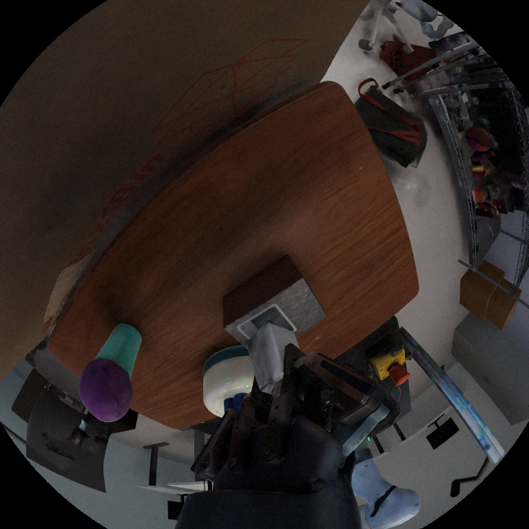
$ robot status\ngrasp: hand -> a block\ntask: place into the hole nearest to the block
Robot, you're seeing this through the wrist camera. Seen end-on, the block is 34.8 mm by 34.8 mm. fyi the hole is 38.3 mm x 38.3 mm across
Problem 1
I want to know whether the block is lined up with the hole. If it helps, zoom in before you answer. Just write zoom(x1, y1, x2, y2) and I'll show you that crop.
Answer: zoom(230, 280, 340, 390)
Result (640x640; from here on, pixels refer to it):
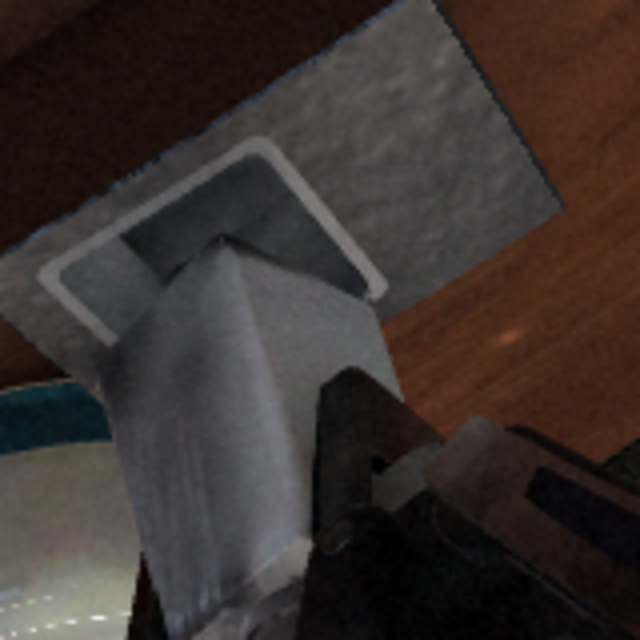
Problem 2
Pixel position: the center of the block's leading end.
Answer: (234, 336)
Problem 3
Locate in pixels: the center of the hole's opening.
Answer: (219, 284)
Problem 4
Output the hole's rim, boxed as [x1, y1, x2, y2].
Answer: [51, 148, 374, 399]
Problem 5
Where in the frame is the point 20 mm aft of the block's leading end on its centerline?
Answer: (260, 423)
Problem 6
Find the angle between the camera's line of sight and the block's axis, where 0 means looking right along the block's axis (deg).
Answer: 45
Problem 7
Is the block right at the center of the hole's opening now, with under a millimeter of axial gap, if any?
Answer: yes
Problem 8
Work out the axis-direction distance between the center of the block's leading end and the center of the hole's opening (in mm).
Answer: 0.8
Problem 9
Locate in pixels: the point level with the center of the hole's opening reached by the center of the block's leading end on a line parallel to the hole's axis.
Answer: (233, 332)
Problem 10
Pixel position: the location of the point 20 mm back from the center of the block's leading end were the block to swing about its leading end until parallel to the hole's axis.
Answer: (259, 424)
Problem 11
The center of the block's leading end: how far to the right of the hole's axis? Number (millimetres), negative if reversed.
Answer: 0.2
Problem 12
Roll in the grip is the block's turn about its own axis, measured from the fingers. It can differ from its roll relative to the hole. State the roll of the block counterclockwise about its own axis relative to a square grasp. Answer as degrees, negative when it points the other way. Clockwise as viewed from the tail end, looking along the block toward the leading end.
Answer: 6
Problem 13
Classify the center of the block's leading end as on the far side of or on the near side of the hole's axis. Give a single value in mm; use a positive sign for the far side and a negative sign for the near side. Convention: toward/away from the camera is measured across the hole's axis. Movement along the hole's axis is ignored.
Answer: 11.7
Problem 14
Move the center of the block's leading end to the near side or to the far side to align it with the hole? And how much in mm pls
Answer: 11.7 mm to the near side
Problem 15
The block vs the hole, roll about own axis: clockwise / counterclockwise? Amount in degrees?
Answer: 19° counterclockwise
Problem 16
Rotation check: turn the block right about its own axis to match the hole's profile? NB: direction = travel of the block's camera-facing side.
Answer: yes
